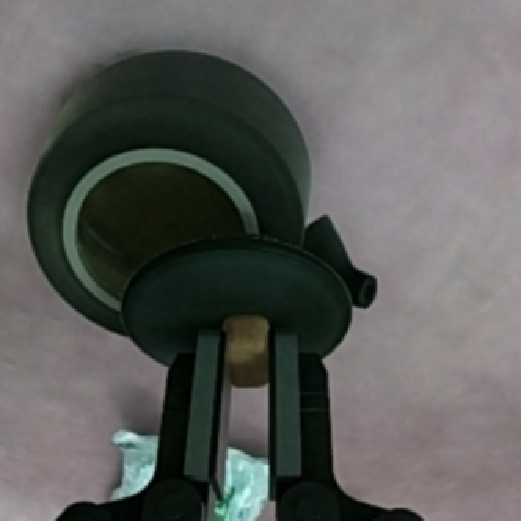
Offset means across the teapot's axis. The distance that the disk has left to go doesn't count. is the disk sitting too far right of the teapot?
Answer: yes

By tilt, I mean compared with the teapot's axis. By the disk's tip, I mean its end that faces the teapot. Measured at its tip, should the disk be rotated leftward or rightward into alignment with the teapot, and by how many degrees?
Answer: Rightward, 2°

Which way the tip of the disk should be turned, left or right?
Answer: It should be turned to the right.

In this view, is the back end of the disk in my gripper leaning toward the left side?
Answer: No

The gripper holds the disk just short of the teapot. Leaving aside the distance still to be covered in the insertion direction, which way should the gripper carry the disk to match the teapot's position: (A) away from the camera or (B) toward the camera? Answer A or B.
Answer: B

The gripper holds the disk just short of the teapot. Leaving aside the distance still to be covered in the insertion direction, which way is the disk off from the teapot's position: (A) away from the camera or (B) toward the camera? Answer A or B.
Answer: A

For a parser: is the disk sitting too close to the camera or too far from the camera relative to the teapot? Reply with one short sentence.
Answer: It is too far from the camera.

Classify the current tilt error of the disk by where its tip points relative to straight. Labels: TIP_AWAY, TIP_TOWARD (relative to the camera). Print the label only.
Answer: TIP_TOWARD

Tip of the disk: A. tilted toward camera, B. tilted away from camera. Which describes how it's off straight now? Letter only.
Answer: A

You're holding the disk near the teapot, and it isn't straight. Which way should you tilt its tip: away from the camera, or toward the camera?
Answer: away
